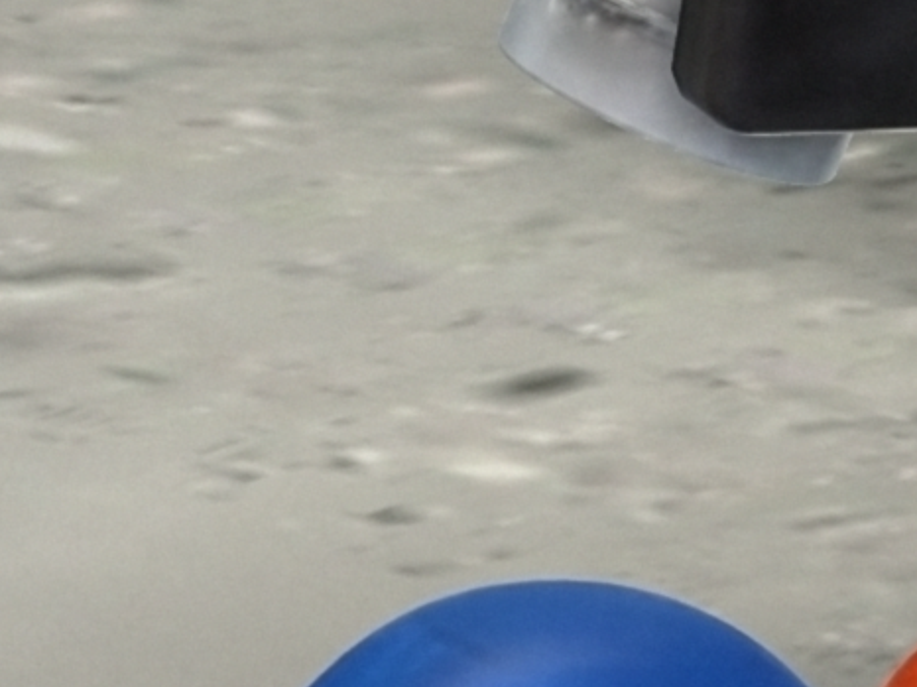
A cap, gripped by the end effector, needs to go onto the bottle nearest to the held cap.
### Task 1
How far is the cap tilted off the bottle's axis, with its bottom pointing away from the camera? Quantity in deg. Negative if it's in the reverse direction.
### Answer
-6
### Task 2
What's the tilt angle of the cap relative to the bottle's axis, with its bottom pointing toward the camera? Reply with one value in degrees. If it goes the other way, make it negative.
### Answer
6
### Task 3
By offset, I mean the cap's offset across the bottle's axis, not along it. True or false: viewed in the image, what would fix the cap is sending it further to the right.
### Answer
False
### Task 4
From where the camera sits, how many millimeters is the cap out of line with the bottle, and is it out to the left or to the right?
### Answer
6.9 mm, to the right
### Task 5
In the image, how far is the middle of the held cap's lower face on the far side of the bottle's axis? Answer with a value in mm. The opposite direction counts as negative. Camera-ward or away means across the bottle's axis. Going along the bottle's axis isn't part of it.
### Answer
0.4
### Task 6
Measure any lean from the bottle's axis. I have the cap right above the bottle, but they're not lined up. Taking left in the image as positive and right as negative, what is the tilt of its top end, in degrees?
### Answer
-19°
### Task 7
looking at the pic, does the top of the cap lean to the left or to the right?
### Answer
right
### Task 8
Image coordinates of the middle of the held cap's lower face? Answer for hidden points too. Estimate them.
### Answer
(664, 110)
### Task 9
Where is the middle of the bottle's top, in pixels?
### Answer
(540, 608)
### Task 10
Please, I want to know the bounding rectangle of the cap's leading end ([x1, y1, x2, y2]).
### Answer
[494, 34, 832, 188]
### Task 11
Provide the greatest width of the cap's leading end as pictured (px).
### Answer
365 px
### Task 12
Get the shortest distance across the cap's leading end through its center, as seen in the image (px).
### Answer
67 px
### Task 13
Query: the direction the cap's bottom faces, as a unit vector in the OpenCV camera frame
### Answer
[-0.38, 0.89, 0.24]
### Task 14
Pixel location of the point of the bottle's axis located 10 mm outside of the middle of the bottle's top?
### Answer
(546, 478)
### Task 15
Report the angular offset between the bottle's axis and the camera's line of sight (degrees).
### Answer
68°
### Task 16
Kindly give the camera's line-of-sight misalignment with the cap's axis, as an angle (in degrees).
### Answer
79°
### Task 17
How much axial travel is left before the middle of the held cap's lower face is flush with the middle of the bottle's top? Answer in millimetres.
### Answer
37.6 mm
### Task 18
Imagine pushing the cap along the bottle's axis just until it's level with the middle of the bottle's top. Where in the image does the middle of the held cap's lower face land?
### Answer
(637, 611)
